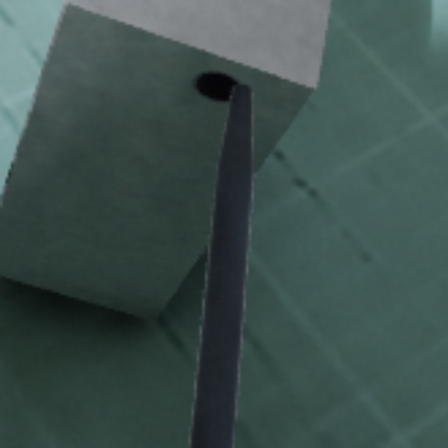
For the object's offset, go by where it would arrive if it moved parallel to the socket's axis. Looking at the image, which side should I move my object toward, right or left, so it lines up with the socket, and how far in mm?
Left, 3.1 mm
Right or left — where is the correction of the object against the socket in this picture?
Left
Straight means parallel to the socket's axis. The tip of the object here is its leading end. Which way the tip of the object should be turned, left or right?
It should be turned to the right.
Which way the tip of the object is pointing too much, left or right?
It points too much to the left.
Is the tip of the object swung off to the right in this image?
No.
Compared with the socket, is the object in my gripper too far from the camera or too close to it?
It's too close to the camera.
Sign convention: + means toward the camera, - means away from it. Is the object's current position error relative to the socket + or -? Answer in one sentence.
The error is +.
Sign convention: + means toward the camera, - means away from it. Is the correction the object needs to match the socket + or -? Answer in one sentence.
The correction is -.
